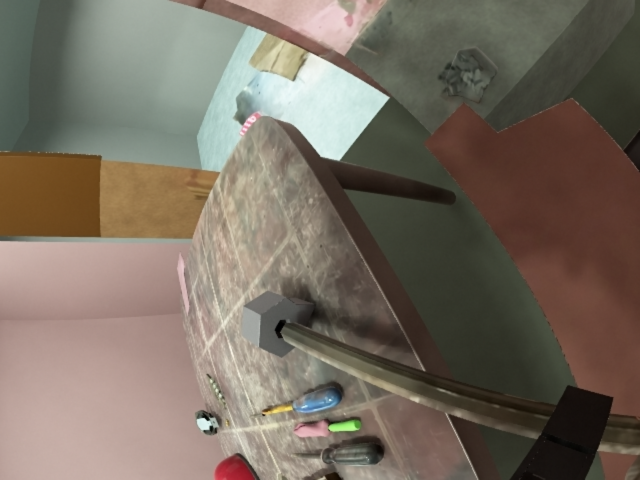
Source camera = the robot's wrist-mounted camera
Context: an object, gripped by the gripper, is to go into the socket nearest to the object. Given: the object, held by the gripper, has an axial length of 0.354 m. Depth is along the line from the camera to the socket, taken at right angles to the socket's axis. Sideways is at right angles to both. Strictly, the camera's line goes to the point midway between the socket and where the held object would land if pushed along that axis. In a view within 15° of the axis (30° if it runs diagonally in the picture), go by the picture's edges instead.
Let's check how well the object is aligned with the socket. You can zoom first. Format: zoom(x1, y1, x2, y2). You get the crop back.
zoom(250, 280, 360, 390)
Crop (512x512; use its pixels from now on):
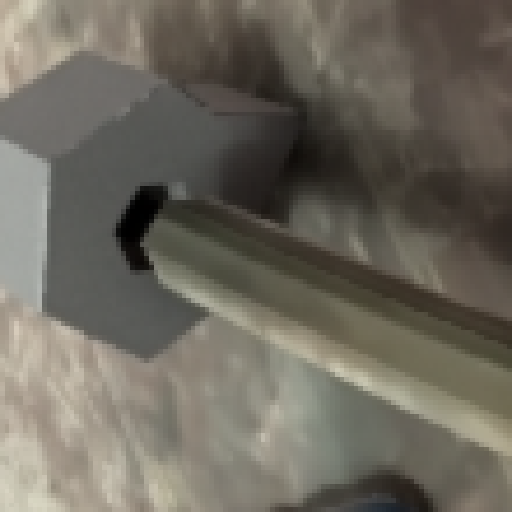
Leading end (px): x=179, y=236
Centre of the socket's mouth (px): x=157, y=227
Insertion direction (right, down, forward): [-0.66, -0.04, 0.75]
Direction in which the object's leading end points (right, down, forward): [-0.67, -0.04, 0.74]
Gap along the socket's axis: 10.4 mm
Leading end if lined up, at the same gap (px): x=184, y=240
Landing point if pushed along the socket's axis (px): x=152, y=223

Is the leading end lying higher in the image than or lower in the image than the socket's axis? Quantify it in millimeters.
Higher, 0.2 mm
